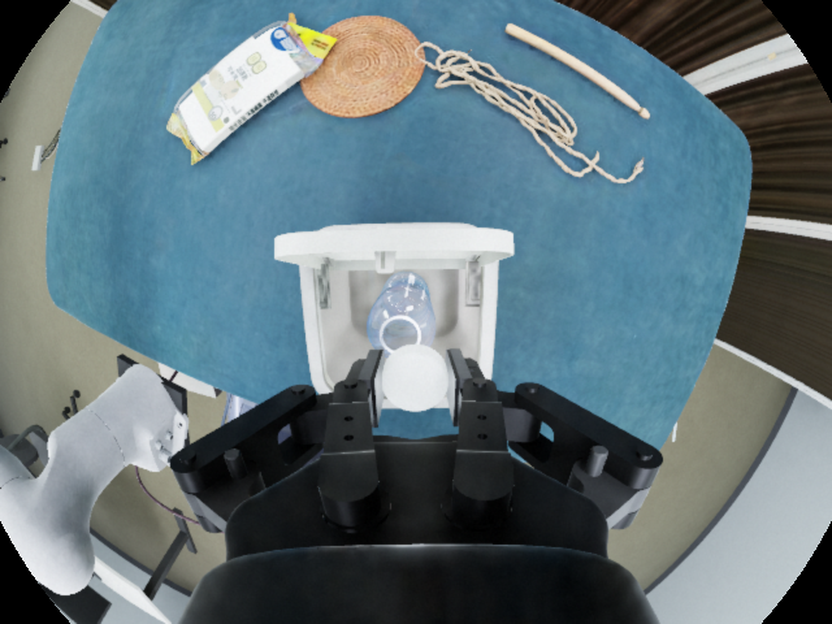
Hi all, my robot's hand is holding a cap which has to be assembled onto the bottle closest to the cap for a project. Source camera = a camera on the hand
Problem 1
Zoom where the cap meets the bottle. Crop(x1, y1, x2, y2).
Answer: crop(330, 270, 510, 450)
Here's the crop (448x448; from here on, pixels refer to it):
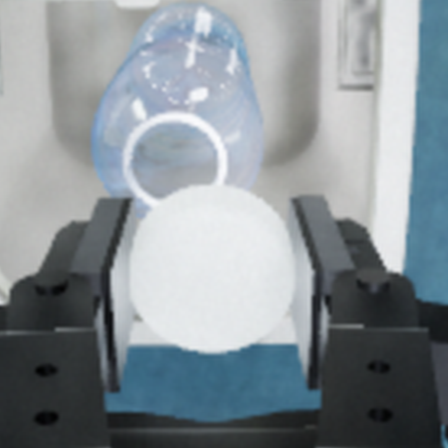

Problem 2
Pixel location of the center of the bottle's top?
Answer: [174, 163]

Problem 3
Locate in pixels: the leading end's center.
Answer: [212, 258]

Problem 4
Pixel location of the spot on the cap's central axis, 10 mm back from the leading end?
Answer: [212, 282]

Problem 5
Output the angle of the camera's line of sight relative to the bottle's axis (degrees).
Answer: 19 degrees

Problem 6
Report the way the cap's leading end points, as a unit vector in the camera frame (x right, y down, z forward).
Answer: [-0.01, -0.26, 0.96]

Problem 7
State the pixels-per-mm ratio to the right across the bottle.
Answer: 3.5

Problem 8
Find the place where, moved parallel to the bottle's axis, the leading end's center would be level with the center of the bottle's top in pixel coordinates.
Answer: [210, 142]

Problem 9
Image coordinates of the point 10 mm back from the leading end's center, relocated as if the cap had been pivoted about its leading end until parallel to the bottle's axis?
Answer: [212, 282]

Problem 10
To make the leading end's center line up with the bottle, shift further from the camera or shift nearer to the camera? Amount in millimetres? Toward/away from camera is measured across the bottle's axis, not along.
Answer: Further, 6.9 mm

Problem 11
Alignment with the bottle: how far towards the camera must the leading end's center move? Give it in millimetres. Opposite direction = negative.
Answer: -6.9
